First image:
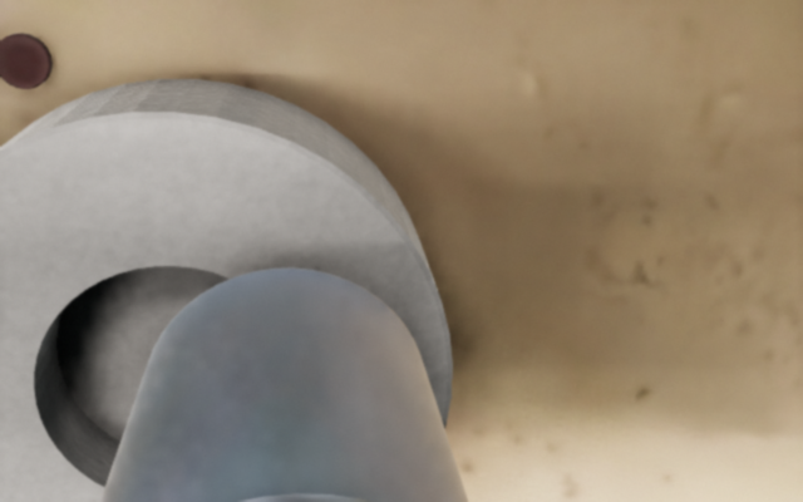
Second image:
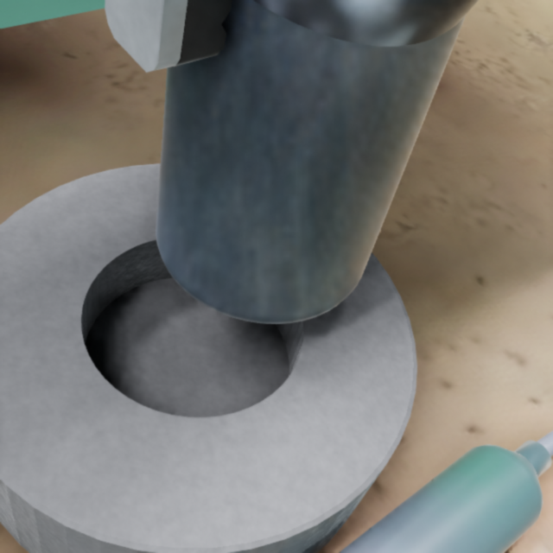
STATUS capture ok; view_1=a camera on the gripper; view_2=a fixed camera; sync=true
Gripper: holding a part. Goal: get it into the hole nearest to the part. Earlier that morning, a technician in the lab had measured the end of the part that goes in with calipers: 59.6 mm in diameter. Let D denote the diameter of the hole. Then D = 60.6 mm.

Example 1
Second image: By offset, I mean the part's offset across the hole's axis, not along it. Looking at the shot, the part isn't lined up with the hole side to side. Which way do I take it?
Left
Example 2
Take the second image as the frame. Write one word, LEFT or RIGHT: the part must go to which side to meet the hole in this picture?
LEFT
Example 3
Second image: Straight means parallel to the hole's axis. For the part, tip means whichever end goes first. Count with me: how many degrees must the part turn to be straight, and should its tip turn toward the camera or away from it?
2 degrees, away from the camera.
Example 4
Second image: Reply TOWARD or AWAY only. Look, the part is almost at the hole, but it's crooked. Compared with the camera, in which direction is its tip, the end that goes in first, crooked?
TOWARD
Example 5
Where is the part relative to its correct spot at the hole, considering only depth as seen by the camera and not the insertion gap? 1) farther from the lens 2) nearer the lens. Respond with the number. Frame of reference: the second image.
1
